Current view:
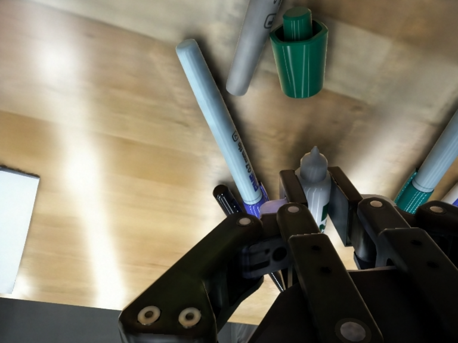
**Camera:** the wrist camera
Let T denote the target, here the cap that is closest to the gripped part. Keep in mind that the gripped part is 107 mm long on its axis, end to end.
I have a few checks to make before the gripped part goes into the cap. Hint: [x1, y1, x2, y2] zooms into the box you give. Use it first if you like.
[230, 10, 440, 220]
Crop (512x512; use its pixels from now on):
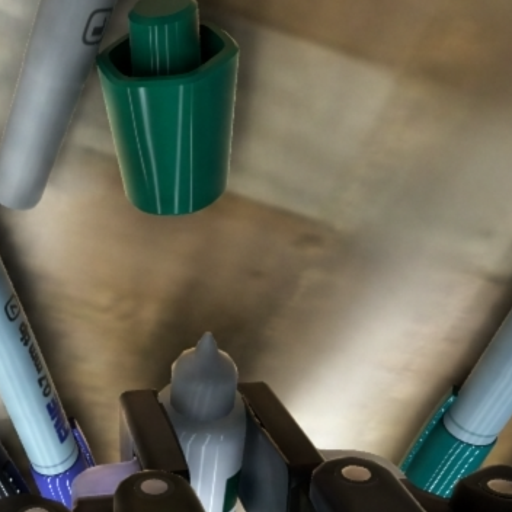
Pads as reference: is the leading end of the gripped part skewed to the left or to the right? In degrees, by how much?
1 degree right
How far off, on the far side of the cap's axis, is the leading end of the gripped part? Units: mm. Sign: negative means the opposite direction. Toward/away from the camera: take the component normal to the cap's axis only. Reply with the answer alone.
-2
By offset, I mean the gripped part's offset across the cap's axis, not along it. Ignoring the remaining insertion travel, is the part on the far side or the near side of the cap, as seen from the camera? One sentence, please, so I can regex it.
It is on the near side.
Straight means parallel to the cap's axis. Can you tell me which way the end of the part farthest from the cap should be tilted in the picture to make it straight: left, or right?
Right
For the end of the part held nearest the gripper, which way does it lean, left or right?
left
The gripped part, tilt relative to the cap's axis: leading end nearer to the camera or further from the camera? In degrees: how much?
11 degrees further
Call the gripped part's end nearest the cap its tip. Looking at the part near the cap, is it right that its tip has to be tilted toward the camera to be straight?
Yes
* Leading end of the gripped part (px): [208, 333]
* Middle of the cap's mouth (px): [175, 186]
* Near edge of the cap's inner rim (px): [176, 213]
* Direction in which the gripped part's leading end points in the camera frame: [-0.06, -0.81, -0.59]
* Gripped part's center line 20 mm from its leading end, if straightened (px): [210, 408]
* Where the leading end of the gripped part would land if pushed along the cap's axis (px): [203, 192]
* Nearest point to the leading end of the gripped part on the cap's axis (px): [184, 325]
